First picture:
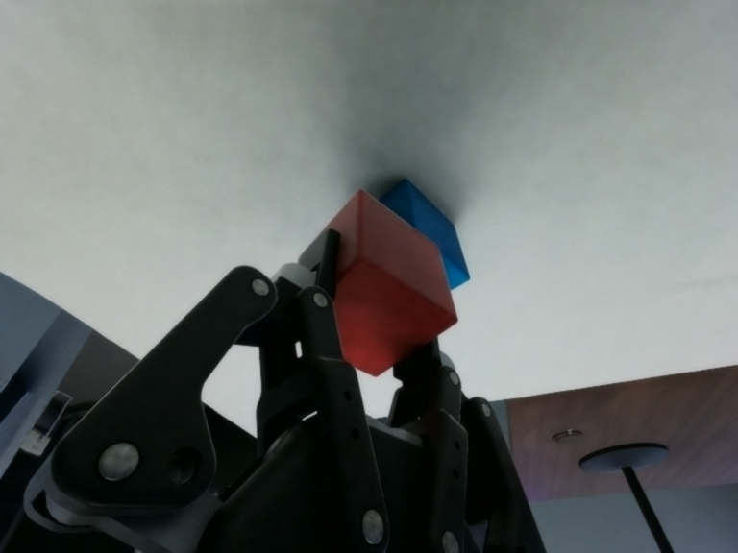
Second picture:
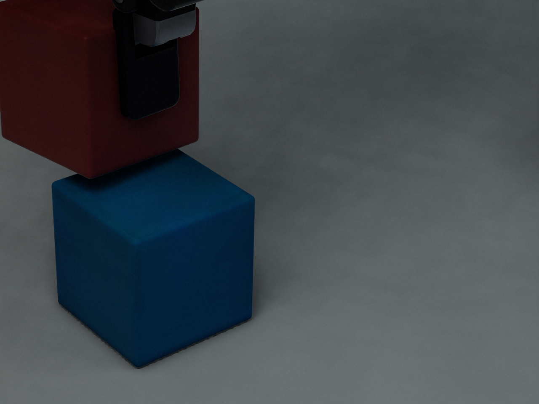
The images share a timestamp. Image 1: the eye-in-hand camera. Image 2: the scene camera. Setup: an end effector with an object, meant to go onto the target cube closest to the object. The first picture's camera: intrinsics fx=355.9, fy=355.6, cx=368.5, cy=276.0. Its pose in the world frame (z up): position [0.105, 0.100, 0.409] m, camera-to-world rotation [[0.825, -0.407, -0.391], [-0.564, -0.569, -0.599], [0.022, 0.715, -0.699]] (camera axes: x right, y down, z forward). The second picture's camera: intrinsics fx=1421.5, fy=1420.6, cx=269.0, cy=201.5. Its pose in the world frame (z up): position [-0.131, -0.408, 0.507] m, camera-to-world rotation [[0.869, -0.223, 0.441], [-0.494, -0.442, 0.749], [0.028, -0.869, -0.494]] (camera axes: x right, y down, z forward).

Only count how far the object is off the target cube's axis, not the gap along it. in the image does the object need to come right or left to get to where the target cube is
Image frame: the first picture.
right
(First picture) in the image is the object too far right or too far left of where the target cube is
too far left
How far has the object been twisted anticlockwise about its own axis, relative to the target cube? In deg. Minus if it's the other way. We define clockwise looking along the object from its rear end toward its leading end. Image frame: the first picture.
6
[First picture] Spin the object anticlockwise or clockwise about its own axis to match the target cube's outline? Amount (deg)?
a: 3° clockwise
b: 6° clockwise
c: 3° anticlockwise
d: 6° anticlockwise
b
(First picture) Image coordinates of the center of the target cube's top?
[408, 280]
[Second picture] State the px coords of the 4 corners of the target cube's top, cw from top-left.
[49, 180], [169, 140], [257, 196], [134, 242]
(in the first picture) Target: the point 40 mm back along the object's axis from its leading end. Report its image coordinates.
[368, 311]
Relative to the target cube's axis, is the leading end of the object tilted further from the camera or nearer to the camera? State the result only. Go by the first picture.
Further
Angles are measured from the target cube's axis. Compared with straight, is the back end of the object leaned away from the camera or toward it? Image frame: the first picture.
Toward the camera
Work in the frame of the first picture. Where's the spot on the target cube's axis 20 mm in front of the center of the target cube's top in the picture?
[412, 308]
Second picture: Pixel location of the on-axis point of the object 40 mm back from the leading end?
[97, 30]
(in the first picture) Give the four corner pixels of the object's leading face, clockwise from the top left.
[360, 186], [439, 245], [373, 301], [297, 257]
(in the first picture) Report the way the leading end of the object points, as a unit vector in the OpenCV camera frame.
[-0.01, -0.66, 0.75]
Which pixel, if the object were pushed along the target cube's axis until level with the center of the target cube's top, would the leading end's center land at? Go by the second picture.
[100, 150]
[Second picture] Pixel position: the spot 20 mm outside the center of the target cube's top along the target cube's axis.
[151, 135]
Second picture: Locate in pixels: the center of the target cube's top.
[152, 188]
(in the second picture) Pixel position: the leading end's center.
[100, 140]
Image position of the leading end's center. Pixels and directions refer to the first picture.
[368, 251]
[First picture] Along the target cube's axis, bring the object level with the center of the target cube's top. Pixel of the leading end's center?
[367, 246]
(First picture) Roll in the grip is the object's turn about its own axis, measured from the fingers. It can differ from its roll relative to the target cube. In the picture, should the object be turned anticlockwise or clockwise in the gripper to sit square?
clockwise
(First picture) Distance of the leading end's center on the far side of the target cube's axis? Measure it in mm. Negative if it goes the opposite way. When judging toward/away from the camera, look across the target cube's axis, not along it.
-27.1
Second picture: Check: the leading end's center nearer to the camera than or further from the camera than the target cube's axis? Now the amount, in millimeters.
Further, 28.5 mm
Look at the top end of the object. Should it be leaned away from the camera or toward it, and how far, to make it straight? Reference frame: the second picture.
Toward the camera, 5 degrees
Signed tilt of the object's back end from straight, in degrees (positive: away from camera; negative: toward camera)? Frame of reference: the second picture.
+5°
